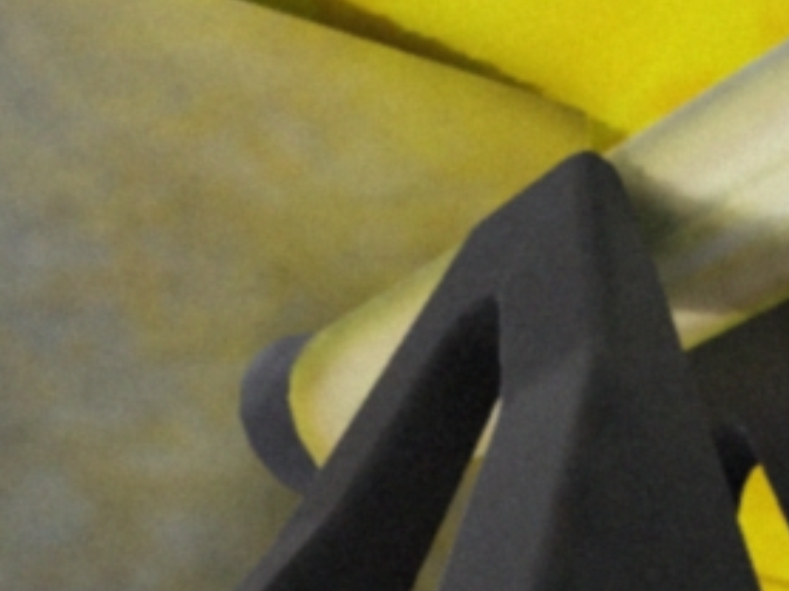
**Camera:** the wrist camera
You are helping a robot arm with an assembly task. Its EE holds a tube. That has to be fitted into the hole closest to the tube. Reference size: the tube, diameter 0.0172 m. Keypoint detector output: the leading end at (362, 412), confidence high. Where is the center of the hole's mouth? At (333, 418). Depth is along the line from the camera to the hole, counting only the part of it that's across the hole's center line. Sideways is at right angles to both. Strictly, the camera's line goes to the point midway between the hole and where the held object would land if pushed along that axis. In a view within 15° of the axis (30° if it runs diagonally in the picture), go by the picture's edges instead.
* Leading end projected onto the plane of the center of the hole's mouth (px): (344, 432)
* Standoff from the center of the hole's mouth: 4.1 mm
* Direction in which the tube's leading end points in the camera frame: [-0.68, 0.38, 0.62]
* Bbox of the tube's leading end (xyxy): [285, 327, 434, 498]

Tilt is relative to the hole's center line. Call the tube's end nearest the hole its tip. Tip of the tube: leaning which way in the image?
Left

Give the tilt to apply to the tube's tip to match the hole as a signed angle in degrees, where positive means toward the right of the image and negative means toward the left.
+13°
